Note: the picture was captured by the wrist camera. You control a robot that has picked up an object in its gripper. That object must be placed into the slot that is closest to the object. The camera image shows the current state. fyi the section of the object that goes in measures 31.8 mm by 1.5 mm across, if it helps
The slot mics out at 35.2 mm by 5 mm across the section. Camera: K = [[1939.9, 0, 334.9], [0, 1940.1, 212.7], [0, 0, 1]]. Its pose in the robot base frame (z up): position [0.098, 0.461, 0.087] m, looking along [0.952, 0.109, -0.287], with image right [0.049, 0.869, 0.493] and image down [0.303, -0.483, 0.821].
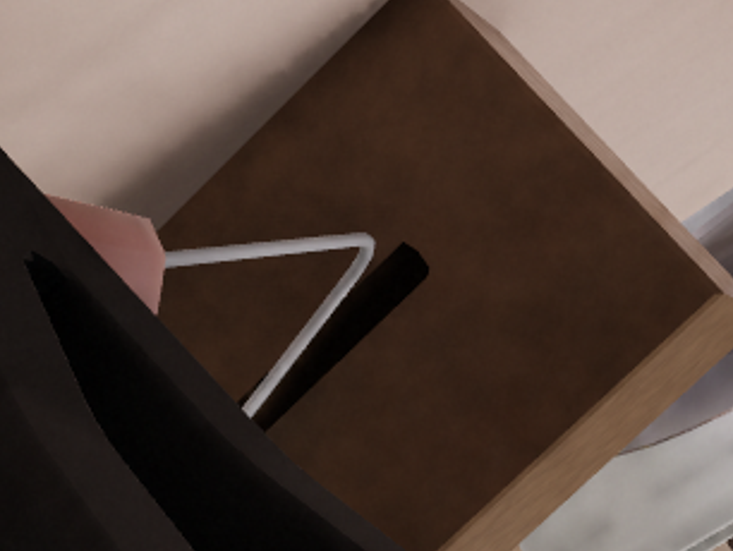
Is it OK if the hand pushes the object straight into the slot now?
No. Roll the object 8.4° clockwise, as seen from its back end. Then slide it straight in.

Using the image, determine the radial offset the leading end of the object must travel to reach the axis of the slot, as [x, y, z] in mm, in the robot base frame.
[0.0, -0.1, 1.2]

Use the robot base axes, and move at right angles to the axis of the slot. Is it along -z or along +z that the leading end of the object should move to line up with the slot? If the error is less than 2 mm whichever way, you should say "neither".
neither

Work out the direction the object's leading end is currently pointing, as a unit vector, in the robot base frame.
[0.93, 0.36, 0.00]

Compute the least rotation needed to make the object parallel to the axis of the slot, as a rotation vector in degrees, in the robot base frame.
[0, 0, -1]

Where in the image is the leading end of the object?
[298, 349]

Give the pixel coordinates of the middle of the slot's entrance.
[310, 359]

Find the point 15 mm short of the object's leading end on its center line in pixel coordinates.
[245, 343]

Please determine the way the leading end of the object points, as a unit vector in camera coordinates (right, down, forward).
[0.36, 0.11, 0.93]

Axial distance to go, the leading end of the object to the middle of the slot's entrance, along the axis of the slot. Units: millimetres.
2.5 mm
